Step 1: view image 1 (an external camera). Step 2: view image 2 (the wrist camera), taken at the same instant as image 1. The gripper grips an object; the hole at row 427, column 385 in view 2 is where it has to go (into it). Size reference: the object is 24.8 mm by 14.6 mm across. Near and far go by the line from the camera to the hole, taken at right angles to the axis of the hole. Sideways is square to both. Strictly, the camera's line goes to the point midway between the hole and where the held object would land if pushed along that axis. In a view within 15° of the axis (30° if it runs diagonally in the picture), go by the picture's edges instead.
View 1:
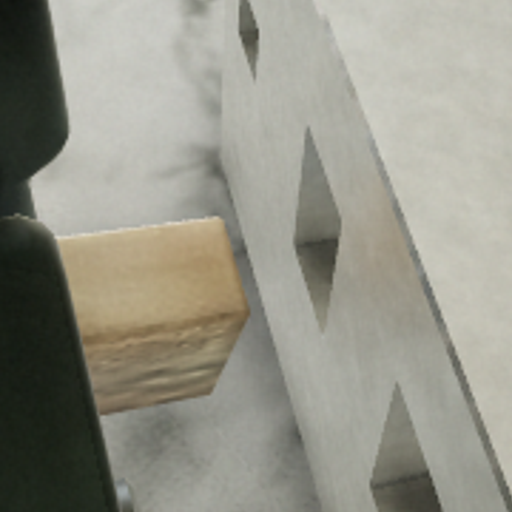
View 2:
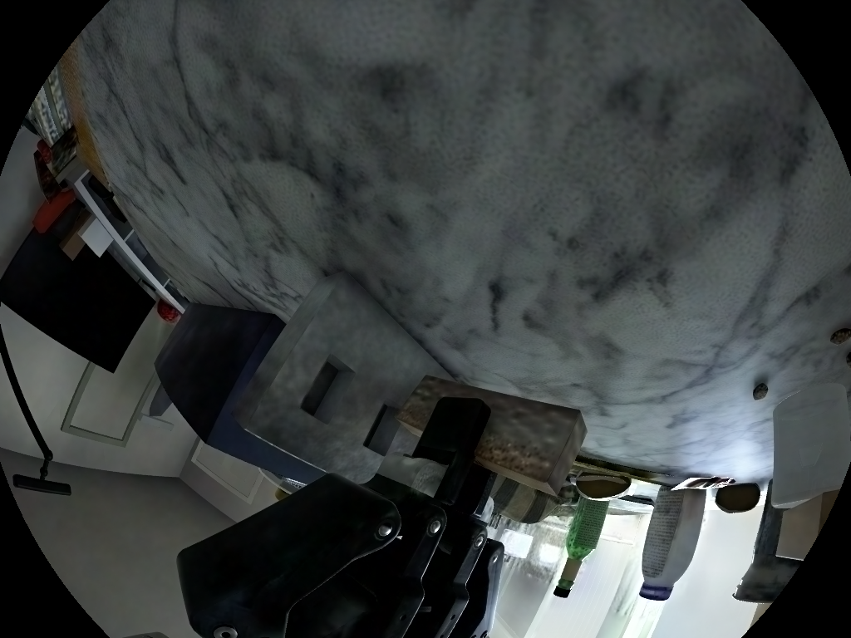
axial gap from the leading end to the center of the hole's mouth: 11.6 mm
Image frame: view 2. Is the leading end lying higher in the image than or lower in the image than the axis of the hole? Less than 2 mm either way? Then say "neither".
higher
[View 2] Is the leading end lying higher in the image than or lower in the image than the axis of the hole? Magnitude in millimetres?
higher, 14.5 mm
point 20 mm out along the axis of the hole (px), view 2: [415, 436]
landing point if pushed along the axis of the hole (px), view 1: [303, 292]
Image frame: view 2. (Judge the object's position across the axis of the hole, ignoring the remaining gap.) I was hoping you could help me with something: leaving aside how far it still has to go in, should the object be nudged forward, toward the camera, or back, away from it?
forward
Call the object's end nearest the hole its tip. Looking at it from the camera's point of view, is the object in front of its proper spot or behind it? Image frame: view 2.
behind
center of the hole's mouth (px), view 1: [315, 234]
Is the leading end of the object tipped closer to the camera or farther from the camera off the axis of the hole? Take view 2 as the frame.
farther
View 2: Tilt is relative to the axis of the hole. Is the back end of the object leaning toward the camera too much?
Yes
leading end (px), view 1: [218, 308]
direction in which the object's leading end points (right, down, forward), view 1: [0.89, -0.11, 0.44]
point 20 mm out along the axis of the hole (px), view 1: [154, 262]
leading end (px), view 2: [418, 403]
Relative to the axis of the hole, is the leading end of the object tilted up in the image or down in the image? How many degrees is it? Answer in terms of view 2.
up, 7.3°
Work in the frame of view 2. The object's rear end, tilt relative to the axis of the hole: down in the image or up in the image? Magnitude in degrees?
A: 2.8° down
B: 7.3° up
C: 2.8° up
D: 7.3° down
D
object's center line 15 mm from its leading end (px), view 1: [105, 326]
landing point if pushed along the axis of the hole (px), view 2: [401, 400]
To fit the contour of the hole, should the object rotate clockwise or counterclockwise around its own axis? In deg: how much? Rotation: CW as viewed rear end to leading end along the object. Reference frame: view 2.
counterclockwise, 7.5°
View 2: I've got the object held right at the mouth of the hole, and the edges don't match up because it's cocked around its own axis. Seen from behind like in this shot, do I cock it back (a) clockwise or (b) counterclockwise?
b
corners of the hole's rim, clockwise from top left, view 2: [386, 396], [406, 410], [384, 457], [362, 445]
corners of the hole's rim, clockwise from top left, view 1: [306, 120], [342, 221], [323, 340], [293, 244]
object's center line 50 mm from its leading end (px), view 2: [506, 435]
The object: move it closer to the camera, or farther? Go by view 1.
Closer
